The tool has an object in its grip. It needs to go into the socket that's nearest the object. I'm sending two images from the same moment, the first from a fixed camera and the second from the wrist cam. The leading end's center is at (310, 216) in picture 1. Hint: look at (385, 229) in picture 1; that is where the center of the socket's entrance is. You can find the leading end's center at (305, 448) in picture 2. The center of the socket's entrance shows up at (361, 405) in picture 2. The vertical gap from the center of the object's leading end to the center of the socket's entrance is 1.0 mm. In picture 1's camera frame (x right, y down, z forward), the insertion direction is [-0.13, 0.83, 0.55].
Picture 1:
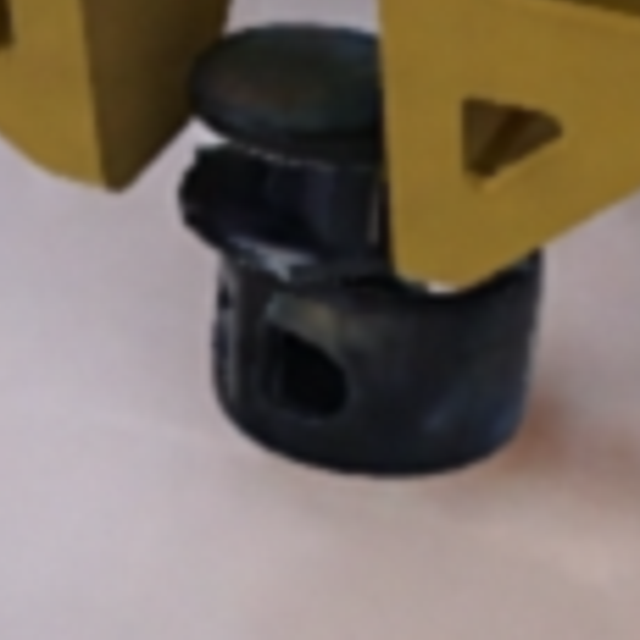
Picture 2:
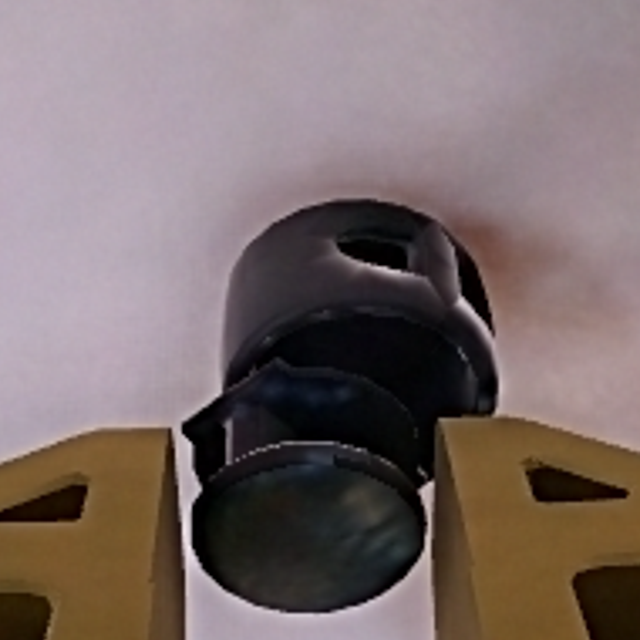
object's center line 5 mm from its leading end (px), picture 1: (317, 126)
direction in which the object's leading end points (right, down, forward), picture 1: [-0.13, 0.81, 0.57]
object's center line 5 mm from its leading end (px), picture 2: (307, 508)
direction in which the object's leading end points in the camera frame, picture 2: [-0.05, -0.42, 0.90]
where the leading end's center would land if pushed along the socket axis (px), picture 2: (305, 437)
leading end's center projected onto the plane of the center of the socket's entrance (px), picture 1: (308, 233)
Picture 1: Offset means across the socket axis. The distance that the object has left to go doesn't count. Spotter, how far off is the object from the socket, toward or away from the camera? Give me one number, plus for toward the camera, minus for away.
+1.3 mm
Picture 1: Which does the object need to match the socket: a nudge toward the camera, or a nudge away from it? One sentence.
It needs a nudge away from the camera.
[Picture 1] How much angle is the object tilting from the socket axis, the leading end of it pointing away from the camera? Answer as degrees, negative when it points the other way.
1
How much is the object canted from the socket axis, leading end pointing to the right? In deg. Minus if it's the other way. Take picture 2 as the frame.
0
